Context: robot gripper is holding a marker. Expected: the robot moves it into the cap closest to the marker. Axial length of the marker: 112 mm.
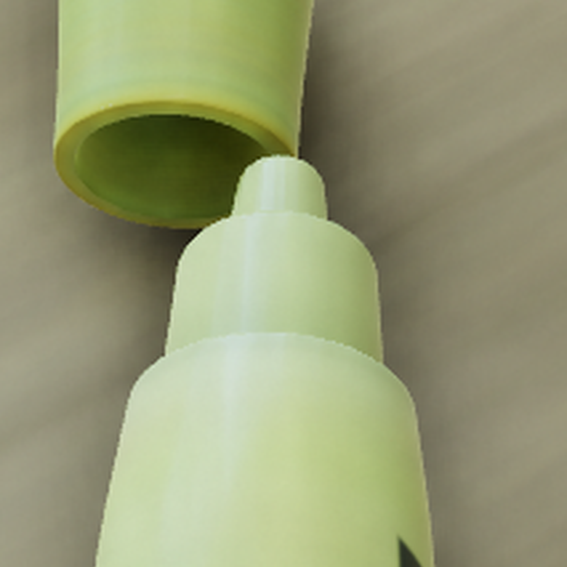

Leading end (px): [281, 160]
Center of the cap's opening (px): [175, 169]
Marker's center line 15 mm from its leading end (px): [274, 356]
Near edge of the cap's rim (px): [174, 114]
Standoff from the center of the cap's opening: 1.4 mm
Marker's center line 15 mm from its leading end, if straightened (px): [274, 382]
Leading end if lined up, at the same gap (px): [173, 188]
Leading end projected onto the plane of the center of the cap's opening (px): [282, 140]

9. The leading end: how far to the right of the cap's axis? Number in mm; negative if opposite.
6.7

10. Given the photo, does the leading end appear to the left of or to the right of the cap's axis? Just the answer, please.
Right

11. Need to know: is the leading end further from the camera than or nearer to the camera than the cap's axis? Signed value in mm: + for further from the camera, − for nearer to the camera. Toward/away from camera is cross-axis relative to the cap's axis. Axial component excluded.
-4.1

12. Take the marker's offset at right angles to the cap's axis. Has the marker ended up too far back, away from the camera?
No

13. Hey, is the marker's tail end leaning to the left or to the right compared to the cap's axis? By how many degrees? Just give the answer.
1 degree left

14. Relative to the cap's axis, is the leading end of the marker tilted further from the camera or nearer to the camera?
Further

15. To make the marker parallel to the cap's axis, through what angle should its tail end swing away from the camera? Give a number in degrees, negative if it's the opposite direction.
11
